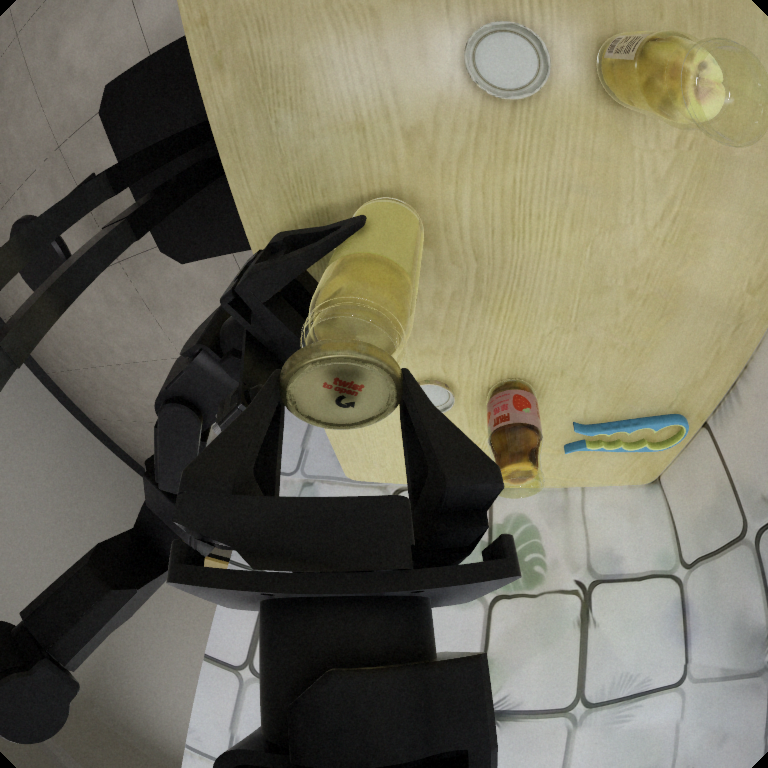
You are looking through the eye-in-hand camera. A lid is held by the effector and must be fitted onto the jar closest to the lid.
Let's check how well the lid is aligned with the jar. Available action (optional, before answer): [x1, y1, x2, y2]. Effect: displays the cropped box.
[200, 240, 430, 470]
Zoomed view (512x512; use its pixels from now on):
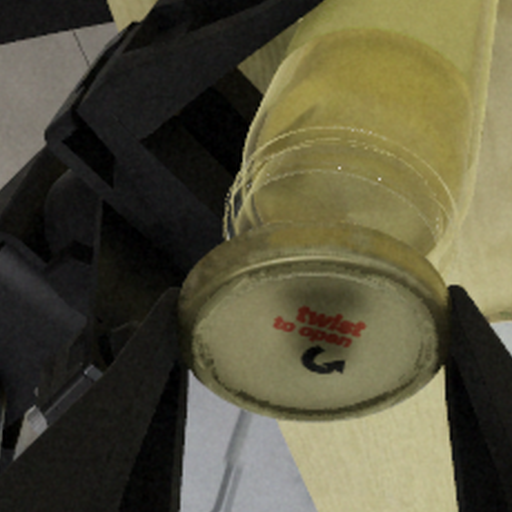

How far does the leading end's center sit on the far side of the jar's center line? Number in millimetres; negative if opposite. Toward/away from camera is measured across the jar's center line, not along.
2.5

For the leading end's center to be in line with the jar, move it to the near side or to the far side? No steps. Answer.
near side

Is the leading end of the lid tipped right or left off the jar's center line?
left

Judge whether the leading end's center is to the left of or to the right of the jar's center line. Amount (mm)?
left, 0.3 mm

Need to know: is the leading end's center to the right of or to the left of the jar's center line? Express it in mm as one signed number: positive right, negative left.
-0.3
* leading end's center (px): [314, 318]
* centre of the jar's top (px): [334, 255]
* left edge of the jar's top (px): [221, 223]
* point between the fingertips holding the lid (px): [314, 306]
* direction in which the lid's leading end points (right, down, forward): [-0.07, -0.76, 0.64]
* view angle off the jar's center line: 46.7°
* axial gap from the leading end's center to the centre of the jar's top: 16.3 mm
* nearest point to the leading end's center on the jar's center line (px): [318, 311]
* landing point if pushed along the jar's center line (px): [330, 262]
